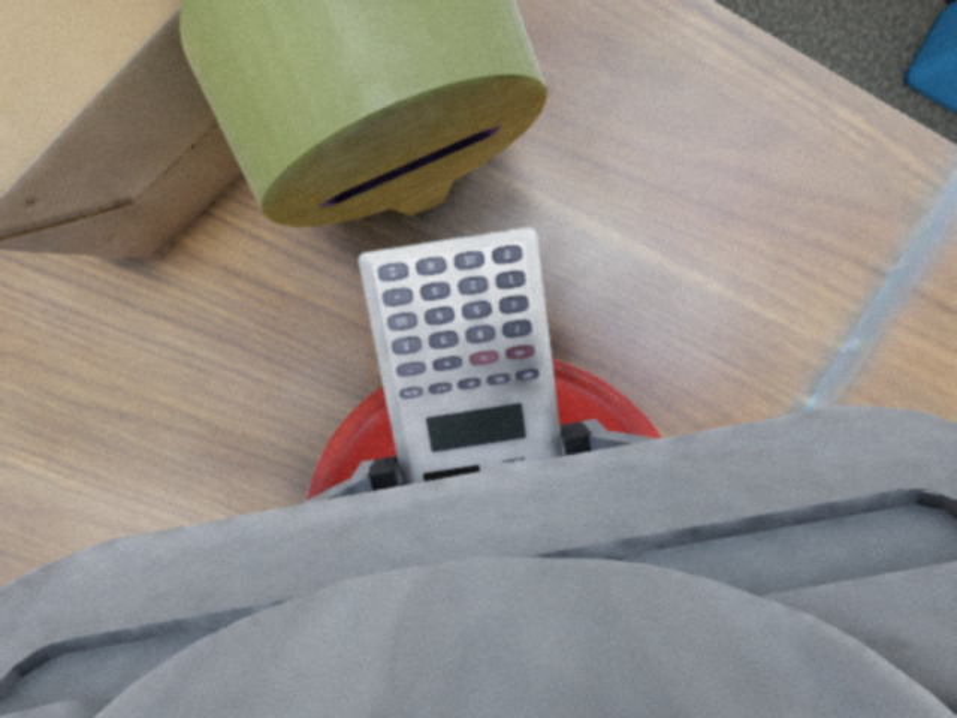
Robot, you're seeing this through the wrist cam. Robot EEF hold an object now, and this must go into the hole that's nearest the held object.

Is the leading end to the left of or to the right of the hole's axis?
Right

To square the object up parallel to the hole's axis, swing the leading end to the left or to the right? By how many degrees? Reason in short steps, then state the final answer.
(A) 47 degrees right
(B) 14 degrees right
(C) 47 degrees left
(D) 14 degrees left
Leading end at (446, 239)
50 mm back along its center line: (471, 394)
If it were straight, that would be at (507, 385)
The difference has a component of 37.3 px to the left
At about 3.05 px/mm, that's 37.3 / 3.05 = 12.2 mm
Its rear end leans asin(12.2 / 50) = 14° that way, so its leading end points to the right
=> D

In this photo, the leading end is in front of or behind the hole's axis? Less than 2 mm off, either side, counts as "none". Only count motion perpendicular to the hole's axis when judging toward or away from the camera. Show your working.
Leading end at (446, 239), hole at (410, 167)
Gap along the axis ≈ 24.8 mm
Pushed straight in, it lands at (413, 160)
Its miss has a component of 5.2 px toward the viewer
Scale that way ≈ 0.96 px/mm
Offset = 5.2 / 0.96 = 5.4 mm
=> In front

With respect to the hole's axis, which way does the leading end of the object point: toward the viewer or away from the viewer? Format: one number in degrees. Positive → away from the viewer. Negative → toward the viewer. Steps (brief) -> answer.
If it were straight, the object would be seen about 84° from end-on
It's seen about 85° from end-on
Its rear end leans 85 - 84 = 1° away from the viewer, so its leading end points toward the viewer
=> -1
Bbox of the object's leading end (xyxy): [358, 225, 534, 252]
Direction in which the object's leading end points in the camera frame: [-0.15, -0.97, -0.19]
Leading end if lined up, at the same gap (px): (442, 243)
